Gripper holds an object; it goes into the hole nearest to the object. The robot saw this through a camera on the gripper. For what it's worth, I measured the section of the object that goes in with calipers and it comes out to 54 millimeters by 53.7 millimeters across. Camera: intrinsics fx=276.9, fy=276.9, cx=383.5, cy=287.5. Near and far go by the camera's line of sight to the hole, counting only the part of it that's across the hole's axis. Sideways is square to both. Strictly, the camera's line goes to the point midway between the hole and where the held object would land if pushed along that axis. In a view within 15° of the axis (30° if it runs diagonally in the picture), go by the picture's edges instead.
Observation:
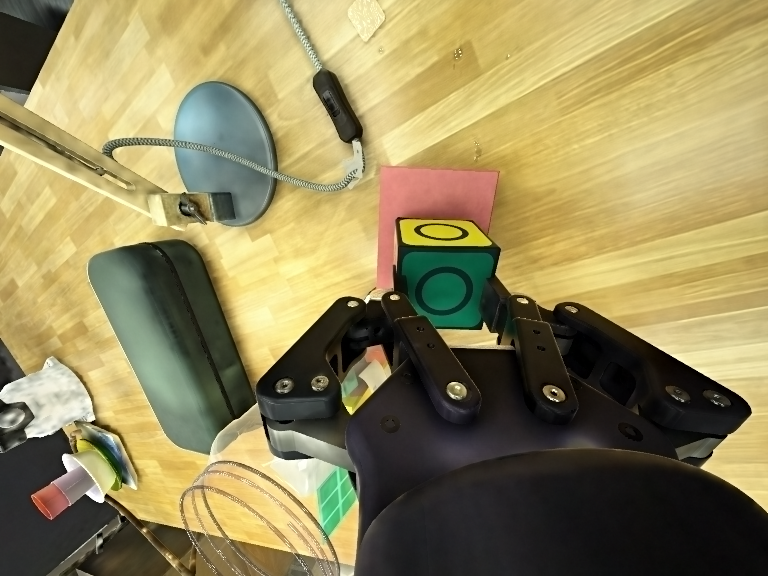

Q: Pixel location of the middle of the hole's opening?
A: (430, 256)

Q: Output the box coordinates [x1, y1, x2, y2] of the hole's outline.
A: [392, 217, 473, 292]

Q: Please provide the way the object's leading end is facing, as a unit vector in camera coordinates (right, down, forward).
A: [0.01, -0.48, 0.88]

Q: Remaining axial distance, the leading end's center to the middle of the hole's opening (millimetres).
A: Can't tell exactly from this far: about 0 to 11 mm. A closer look would help.

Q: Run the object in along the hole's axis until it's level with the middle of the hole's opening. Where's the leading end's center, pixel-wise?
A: (429, 253)

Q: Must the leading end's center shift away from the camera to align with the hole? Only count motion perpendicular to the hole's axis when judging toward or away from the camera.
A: Yes

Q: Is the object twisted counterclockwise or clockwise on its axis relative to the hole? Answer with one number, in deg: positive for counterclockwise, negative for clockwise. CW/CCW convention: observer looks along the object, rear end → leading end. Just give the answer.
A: 1

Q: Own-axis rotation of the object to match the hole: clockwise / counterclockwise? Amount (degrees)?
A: Clockwise, 1 degree

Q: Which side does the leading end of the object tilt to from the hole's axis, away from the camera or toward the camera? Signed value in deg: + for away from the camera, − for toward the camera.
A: -8
